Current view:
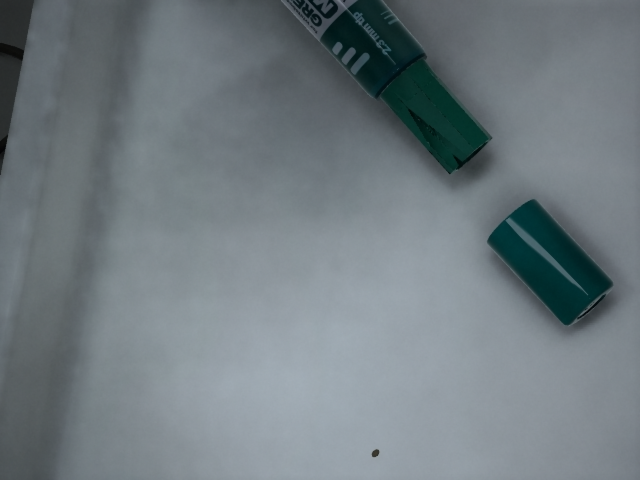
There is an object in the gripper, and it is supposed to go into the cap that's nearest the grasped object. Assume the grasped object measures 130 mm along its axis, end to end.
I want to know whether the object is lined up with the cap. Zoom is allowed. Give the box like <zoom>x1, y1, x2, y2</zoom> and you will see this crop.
<zoom>280, 0, 630, 350</zoom>
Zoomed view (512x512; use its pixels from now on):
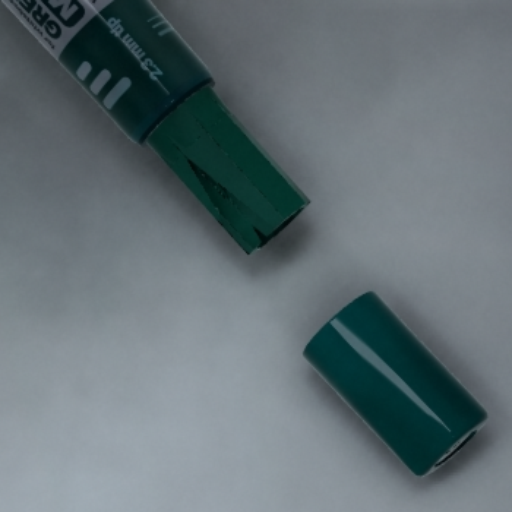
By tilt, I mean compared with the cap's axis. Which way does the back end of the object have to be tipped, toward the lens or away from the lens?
Away from the lens
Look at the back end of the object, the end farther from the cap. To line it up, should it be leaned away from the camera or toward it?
Away
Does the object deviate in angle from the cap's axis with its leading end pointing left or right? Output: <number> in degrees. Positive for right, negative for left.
-1
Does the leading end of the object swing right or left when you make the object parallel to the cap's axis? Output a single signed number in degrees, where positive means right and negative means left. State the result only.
1
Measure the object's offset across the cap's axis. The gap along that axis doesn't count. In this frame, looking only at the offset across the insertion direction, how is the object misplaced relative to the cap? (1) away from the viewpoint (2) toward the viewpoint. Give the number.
2
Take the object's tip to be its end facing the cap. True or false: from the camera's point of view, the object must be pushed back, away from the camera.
True
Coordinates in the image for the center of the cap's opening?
[338, 323]
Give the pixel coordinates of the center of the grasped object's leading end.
[279, 228]
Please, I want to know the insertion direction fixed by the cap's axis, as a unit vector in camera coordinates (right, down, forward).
[0.65, 0.72, -0.25]
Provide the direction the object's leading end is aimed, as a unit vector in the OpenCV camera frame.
[0.65, 0.75, -0.10]
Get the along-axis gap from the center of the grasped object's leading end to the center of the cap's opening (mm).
20.3
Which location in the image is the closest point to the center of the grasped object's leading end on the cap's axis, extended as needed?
[265, 245]
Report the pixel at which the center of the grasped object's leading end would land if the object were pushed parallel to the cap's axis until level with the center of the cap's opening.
[353, 306]
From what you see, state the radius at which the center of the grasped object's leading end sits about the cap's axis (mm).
4.7
